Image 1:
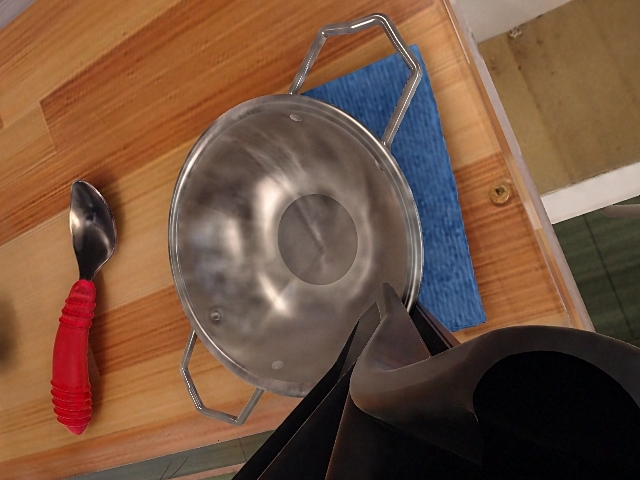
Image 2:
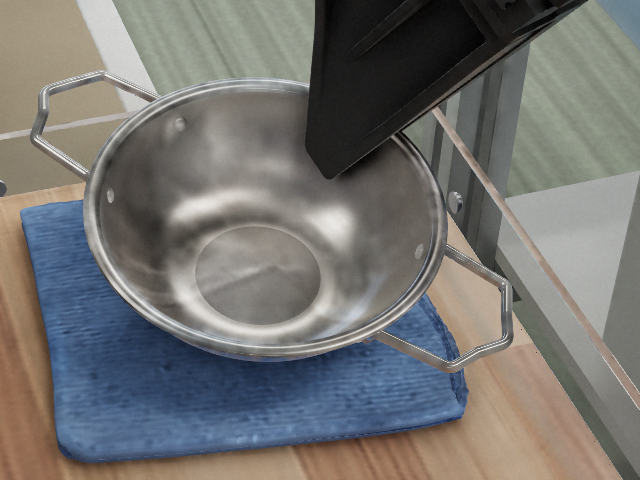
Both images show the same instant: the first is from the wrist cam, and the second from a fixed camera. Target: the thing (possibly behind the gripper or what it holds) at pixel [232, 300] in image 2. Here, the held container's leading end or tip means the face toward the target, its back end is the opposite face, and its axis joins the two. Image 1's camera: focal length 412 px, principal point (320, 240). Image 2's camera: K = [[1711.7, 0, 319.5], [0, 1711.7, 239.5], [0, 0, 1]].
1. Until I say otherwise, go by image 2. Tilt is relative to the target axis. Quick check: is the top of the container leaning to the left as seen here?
No.
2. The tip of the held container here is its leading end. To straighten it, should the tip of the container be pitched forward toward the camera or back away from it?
The tip should be pitched forward toward the camera.
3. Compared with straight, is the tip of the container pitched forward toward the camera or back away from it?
The tip is pitched back away from the camera.
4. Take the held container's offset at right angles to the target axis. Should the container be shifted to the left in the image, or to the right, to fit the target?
It should be shifted to the left.
